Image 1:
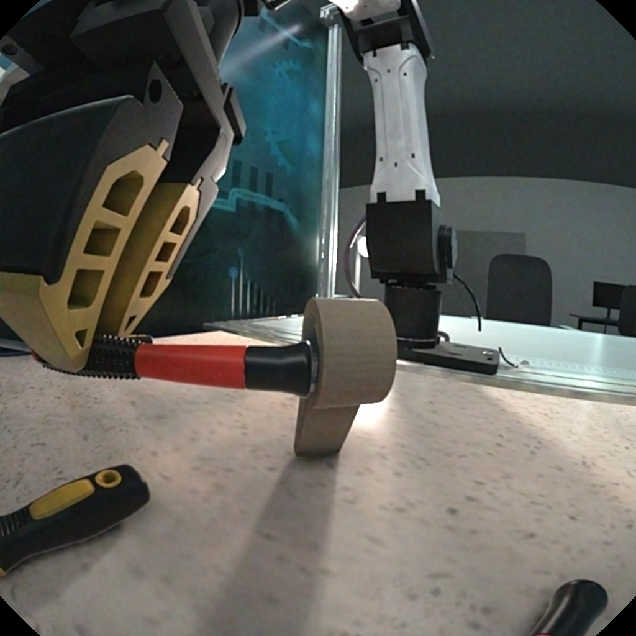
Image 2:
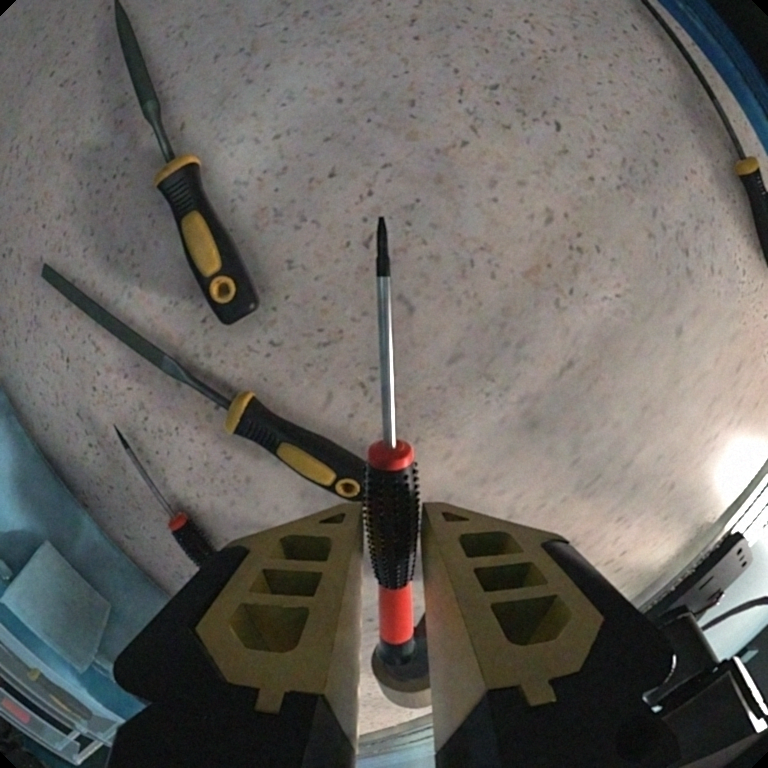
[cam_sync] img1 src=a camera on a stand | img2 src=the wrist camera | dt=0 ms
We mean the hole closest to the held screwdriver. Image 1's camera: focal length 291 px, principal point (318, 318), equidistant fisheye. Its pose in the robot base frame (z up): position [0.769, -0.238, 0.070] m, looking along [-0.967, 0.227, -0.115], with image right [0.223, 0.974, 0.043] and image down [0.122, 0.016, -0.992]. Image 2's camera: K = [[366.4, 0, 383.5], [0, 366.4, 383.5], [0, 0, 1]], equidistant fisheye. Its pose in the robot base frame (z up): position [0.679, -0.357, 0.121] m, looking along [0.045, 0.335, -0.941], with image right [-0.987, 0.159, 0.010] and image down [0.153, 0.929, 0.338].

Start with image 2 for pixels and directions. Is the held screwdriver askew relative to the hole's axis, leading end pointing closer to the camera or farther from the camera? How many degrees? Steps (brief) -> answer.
Leading end at (396, 651)
50 mm back along its center line: (394, 574)
If it were straight, that would be at (373, 575)
The difference has a component of 3.3 px closer to the camera
At about 2.44 px/mm, that's 3.3 / 2.44 = 1.4 mm
Its back end leans asin(1.4 / 50) = 2° that way, so its leading end points farther from the camera
=> farther, 2 degrees
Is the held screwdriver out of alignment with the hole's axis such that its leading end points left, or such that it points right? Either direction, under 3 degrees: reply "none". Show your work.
Leading end at (396, 651)
50 mm back along its center line: (394, 574)
If it were straight, that would be at (373, 575)
The difference has a component of 20.1 px right
At about 3.37 px/mm, that's 20.1 / 3.37 = 6.0 mm
Its back end leans asin(6.0 / 50) = 7° that way, so its leading end points left
=> left
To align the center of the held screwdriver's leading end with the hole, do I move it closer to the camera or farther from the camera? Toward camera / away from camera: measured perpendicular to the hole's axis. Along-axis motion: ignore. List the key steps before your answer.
Image 2: leading end at (396, 651), hole at (411, 658)
Image 1: leading end at (310, 369), hole at (310, 352)
Let g be the gap along the axis, d the offset away from image 2's camera, and s the offset to the right in image 2
s ≈ -4.8 mm
In image 2 it looks 4.0 mm out along the axis: 0.46 g + 0.89 d + 0.03 s = 4.0
In image 1 it looks -0.1 mm out along the axis: 0.98 g + 0.01 d + 0.2 s = -0.1
Solving: g = 0.8 mm, d = 4.2 mm
=> closer
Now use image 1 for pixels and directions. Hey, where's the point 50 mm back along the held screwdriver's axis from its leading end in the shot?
(138, 360)
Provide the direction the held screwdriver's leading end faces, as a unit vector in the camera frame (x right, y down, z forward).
[0.99, 0.04, 0.11]
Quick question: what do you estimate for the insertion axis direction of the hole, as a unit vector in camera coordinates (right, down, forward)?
[0.97, 0.02, 0.23]
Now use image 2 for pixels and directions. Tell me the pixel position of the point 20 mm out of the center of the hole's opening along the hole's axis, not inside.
(405, 633)
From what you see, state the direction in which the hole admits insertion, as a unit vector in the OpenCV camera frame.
[0.16, 0.93, 0.34]
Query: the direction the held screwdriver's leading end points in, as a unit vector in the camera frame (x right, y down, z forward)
[0.04, 0.94, 0.34]
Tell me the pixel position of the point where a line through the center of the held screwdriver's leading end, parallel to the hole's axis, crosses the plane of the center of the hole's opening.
(396, 652)
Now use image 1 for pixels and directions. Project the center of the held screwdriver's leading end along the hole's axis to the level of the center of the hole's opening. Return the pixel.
(313, 369)
